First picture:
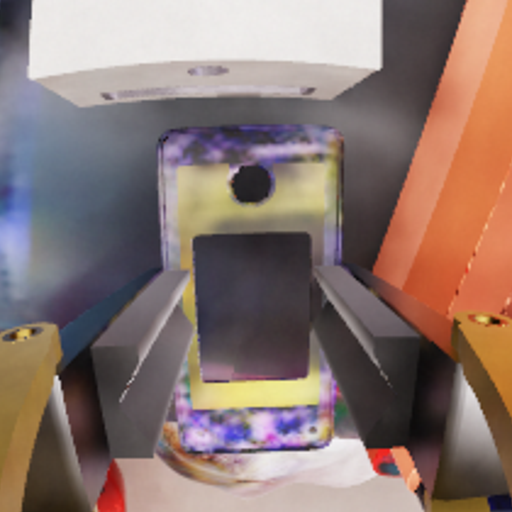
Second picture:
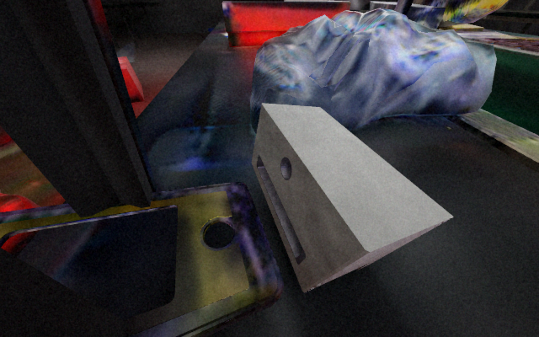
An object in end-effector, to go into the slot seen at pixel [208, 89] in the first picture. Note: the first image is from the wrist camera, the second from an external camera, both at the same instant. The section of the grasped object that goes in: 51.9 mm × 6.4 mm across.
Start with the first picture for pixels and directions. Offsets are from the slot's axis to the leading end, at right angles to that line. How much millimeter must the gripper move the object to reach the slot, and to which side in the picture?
11.7 mm to the left
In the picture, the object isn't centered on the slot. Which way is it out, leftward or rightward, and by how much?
Rightward, 11.7 mm
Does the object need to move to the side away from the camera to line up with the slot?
No
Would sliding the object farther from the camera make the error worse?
Yes
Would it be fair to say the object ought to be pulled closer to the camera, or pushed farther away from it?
pulled
